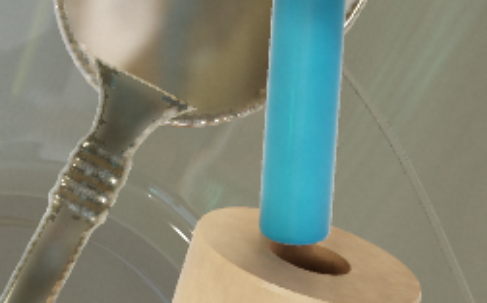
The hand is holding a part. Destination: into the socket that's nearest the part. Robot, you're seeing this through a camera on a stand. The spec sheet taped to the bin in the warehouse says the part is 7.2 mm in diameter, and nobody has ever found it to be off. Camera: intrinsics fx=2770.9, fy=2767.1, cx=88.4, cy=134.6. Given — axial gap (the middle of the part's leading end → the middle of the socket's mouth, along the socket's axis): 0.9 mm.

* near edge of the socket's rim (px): [305, 269]
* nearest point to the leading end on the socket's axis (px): [312, 248]
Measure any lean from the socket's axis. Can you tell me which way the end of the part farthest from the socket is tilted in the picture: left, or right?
Left
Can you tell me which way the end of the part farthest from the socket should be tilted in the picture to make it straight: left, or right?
Right
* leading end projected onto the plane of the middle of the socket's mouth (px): [291, 245]
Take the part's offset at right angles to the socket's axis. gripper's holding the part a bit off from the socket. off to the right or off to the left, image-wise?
to the left
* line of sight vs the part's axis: 73.3 degrees
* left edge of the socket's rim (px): [268, 243]
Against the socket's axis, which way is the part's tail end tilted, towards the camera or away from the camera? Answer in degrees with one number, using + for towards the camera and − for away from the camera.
-1.5
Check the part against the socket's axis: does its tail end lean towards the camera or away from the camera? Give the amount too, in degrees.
1.5 degrees away
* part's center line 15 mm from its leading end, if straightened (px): [338, 101]
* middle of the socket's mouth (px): [309, 256]
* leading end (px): [293, 238]
